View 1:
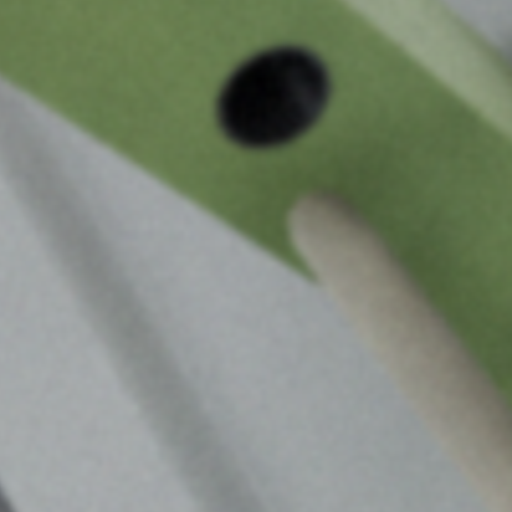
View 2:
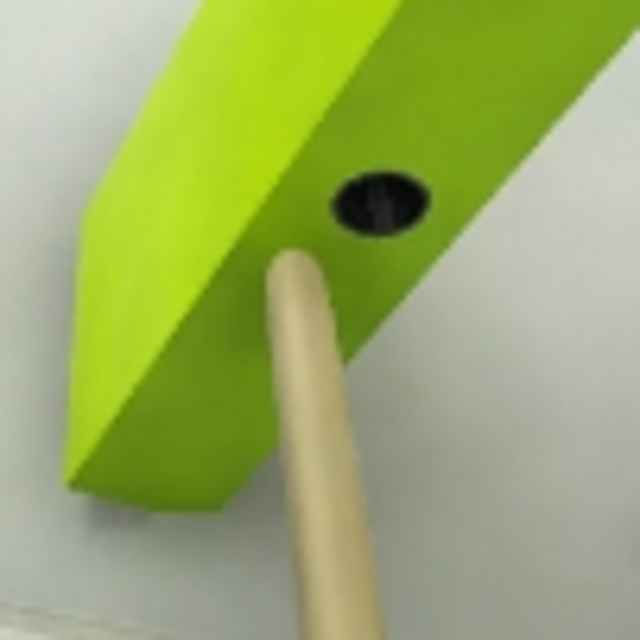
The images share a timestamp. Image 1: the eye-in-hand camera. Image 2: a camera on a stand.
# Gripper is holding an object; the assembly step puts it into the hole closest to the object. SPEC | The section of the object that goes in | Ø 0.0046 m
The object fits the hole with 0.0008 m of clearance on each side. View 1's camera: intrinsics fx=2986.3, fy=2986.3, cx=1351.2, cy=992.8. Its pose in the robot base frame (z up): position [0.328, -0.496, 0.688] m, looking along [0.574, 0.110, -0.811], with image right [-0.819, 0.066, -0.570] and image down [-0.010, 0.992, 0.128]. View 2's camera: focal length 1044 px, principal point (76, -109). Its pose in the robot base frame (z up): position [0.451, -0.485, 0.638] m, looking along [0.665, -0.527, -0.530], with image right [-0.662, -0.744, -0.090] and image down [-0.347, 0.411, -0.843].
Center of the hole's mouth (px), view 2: (380, 204)
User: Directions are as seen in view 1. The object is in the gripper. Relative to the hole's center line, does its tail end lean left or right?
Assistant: Left
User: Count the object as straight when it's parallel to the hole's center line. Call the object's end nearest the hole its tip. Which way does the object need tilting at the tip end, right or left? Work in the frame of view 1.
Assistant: Left
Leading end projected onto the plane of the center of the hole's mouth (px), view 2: (290, 247)
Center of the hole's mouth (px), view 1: (274, 98)
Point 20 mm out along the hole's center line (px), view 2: (445, 481)
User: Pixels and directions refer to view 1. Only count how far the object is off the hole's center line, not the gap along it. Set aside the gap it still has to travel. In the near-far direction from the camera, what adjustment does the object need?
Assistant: Move it nearer the camera.
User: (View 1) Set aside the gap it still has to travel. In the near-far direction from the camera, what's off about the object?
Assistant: It's too far from the camera.
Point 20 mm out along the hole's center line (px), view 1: (455, 317)
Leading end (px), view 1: (314, 211)
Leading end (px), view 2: (293, 264)
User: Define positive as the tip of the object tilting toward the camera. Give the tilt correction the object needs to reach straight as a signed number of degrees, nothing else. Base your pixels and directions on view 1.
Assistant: 1.9
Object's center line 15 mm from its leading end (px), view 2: (318, 457)
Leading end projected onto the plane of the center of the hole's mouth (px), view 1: (301, 196)
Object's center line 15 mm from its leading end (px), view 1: (434, 372)
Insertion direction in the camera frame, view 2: [0.06, -0.54, 0.84]
